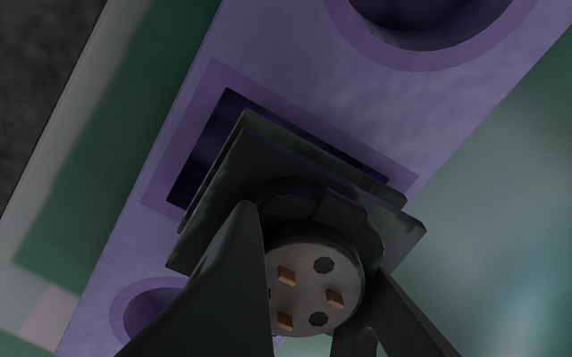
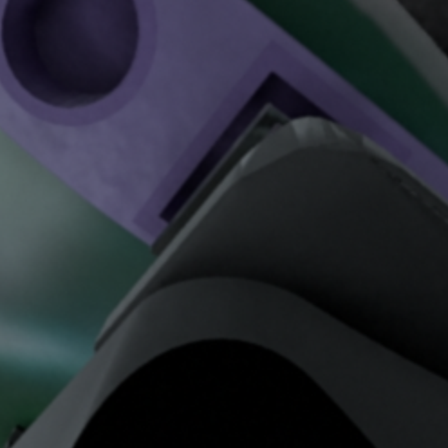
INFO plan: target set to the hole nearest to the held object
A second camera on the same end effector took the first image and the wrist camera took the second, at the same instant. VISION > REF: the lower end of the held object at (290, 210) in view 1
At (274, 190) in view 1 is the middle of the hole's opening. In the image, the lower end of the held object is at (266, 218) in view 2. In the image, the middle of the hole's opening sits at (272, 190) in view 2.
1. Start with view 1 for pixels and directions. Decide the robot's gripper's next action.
Swing the held object's tail end 5.0° left and 5.6° away from the camera, pivoting on its leading end. Move the held object 5.3 mm left and 1.2 mm towards the camera. Then push it straight in.
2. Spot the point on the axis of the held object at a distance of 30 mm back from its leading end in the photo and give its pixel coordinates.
(299, 276)
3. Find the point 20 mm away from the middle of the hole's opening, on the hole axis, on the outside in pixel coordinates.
(269, 230)
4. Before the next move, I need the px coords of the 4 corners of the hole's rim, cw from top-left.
(226, 86), (390, 178), (312, 270), (165, 200)
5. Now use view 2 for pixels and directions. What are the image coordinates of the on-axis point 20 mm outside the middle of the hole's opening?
(278, 220)
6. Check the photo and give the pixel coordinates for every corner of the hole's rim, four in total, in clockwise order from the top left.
(271, 70), (387, 160), (274, 290), (157, 216)
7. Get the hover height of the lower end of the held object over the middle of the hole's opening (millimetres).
8.0 mm
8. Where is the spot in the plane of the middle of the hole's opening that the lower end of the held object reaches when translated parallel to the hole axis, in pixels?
(264, 206)
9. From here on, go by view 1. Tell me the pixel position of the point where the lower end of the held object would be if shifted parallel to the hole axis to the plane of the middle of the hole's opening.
(291, 195)
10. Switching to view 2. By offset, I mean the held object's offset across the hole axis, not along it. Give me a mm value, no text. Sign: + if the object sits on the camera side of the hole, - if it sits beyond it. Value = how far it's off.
-4.6
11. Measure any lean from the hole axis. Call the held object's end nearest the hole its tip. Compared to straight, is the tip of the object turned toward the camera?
Yes
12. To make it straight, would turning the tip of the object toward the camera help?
No
